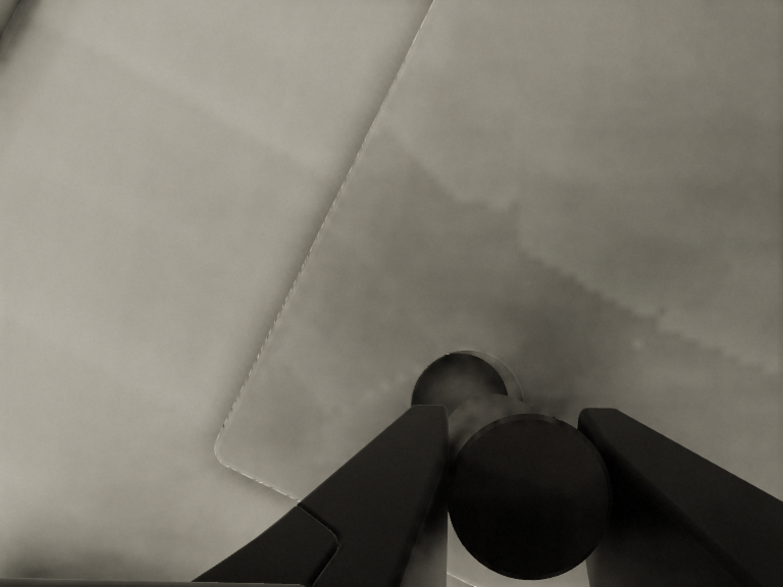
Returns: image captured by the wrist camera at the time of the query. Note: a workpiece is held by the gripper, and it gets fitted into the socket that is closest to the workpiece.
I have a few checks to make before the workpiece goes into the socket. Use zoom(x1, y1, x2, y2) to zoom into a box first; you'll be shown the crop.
zoom(370, 257, 700, 587)
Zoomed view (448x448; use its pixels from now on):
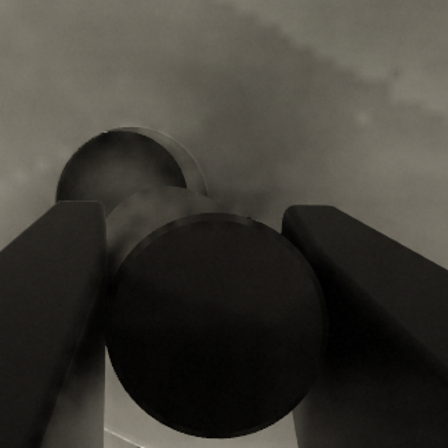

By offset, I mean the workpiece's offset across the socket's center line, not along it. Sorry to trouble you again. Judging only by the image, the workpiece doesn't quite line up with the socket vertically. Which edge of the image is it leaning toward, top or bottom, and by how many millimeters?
Bottom, 6.0 mm

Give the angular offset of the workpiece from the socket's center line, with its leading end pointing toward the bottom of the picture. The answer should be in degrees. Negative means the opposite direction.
-1
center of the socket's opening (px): (132, 203)
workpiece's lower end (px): (167, 258)
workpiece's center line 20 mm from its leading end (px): (182, 279)
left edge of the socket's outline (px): (56, 203)
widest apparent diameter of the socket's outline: 152 px
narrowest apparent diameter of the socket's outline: 149 px
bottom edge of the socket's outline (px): (132, 280)
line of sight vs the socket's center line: 7°
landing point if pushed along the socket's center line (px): (165, 257)
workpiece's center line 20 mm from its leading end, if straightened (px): (196, 275)
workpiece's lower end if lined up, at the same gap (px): (133, 203)
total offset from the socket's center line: 7.1 mm
